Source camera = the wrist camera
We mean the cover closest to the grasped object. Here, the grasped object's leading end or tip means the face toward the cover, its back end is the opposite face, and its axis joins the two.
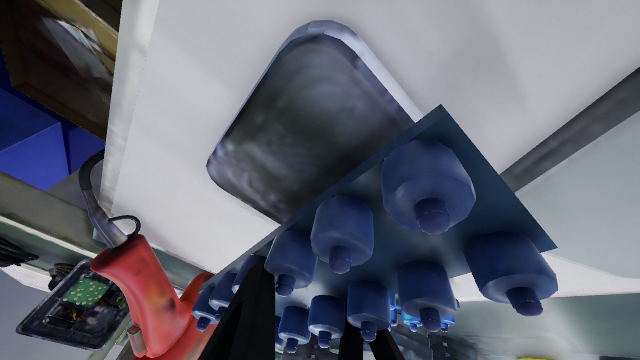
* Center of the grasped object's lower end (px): (316, 266)
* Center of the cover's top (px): (323, 188)
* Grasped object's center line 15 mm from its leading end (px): (311, 297)
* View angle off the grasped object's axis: 61°
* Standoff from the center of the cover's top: 36.8 mm
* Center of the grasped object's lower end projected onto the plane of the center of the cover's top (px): (328, 209)
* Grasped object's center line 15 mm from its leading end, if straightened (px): (310, 298)
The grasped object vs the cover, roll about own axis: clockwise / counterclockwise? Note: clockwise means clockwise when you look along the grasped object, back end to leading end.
Counterclockwise
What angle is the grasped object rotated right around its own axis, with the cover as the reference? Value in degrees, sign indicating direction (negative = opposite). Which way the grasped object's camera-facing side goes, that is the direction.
-2
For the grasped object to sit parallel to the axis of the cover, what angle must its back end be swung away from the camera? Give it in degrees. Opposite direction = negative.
+7
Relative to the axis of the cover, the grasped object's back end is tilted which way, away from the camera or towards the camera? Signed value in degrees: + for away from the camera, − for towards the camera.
-7
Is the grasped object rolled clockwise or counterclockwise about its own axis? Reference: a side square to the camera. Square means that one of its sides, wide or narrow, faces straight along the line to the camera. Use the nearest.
Clockwise
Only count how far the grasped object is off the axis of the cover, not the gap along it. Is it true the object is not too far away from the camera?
No
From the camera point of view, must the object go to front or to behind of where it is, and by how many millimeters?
To front, 18.1 mm
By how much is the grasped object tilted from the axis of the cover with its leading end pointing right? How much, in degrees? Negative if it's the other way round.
-1
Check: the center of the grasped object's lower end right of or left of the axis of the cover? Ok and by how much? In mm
5.3 mm right
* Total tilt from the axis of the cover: 7°
